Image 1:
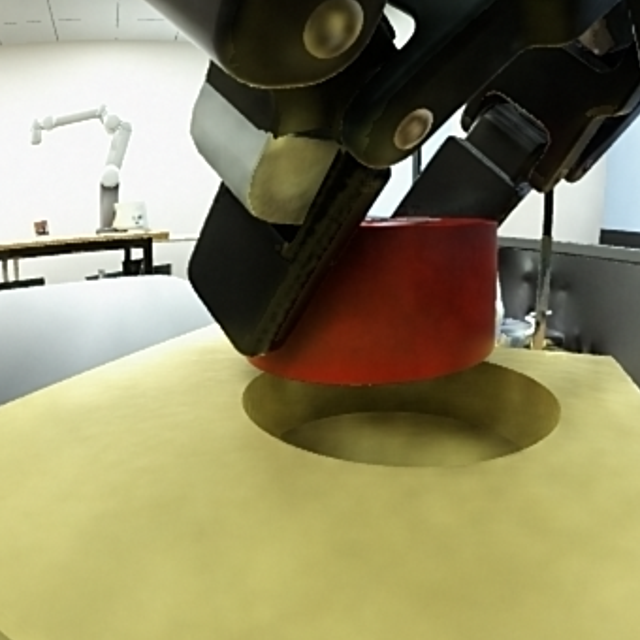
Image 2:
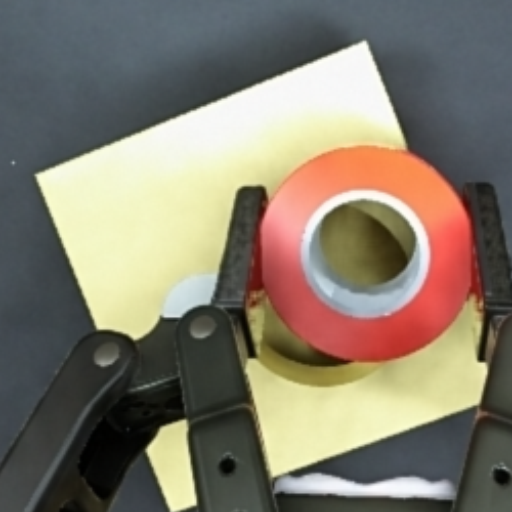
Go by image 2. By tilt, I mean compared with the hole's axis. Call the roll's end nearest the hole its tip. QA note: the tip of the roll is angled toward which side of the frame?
Right
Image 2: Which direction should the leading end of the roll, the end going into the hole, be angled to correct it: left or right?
left
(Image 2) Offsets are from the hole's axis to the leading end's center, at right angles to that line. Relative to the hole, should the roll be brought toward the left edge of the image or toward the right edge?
It should be brought toward the left edge.
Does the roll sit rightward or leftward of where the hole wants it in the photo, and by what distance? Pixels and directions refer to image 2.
Rightward, 13.0 mm
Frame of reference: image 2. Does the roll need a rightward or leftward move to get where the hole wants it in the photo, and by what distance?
Leftward, 13.0 mm
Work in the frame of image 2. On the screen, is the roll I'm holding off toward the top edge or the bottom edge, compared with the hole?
top
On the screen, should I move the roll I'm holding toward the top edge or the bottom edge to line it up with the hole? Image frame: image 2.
bottom
